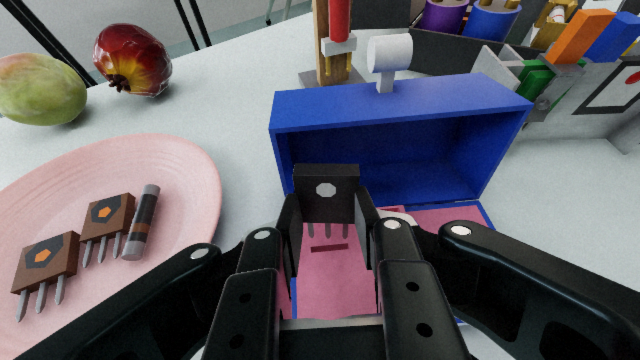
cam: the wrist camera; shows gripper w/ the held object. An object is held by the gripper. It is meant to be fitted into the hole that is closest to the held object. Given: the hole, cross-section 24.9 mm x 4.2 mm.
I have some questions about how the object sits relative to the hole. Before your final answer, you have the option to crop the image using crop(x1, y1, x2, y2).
crop(260, 150, 380, 270)
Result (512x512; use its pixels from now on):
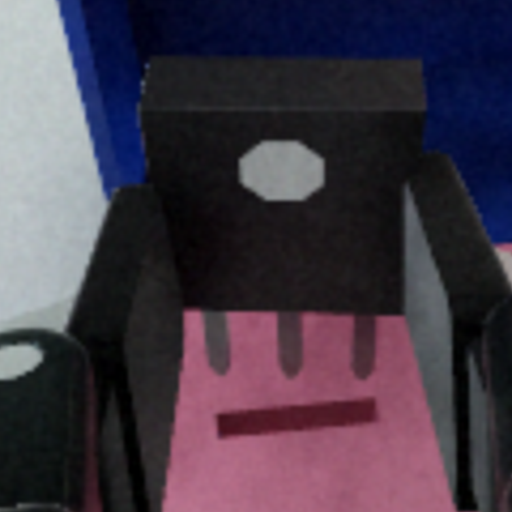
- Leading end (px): [291, 376]
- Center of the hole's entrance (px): [296, 417]
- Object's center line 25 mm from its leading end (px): [287, 260]
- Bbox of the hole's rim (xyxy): [214, 396, 380, 439]
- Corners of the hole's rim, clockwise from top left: [214, 412], [376, 396], [380, 423], [216, 439]
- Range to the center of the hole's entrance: 15.9 cm
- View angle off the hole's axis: 21°
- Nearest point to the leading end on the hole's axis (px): [295, 384]
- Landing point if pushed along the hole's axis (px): [293, 410]
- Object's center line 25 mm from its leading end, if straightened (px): [286, 293]

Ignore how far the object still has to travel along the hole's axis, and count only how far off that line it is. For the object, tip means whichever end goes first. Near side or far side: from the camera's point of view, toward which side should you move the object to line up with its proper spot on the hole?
Near side

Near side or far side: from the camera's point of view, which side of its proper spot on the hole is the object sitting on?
Far side

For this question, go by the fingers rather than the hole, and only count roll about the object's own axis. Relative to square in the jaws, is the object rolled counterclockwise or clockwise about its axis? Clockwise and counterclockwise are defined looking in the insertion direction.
Clockwise

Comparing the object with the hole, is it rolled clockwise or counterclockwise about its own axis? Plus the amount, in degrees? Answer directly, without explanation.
8° clockwise

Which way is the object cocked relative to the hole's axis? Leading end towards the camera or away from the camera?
Towards
